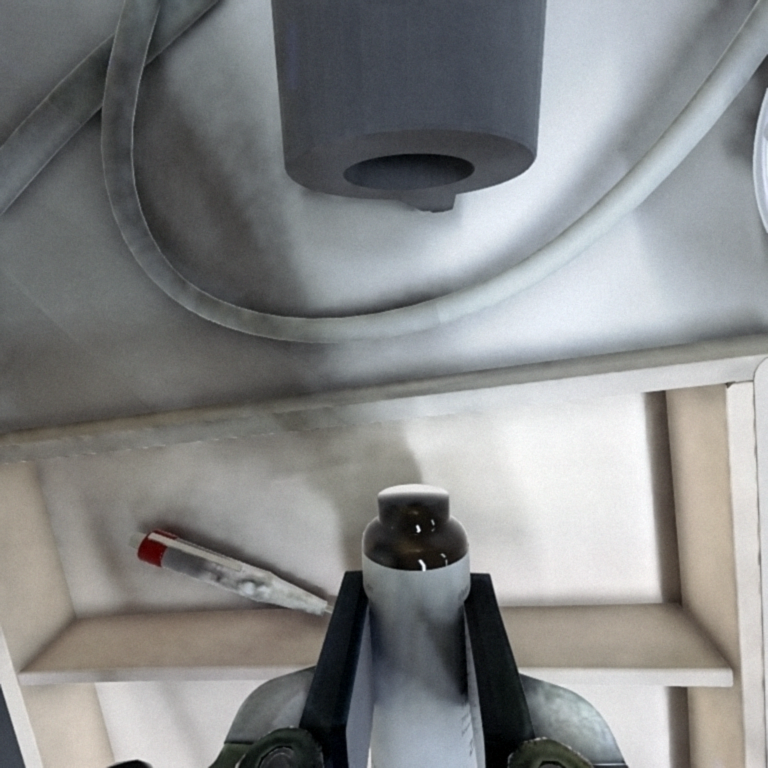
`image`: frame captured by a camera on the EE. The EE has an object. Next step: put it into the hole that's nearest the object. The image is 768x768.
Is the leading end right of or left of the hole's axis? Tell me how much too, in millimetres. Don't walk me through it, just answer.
0 mm
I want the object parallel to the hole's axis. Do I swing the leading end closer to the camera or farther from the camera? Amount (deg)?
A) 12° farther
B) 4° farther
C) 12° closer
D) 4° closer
C
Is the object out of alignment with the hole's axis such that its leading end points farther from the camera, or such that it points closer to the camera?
farther
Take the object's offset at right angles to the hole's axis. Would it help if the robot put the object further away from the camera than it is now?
Yes
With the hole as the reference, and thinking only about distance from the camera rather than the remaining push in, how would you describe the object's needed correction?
Further from the camera
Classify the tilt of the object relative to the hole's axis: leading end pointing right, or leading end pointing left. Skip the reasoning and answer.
left
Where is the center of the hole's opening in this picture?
(408, 174)
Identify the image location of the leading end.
(413, 495)
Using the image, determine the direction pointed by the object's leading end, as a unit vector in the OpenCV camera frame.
[-0.04, -1.00, -0.05]
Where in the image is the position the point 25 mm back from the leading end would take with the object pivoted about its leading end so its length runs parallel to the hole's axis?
(413, 588)
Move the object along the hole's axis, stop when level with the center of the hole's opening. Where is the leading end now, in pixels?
(409, 163)
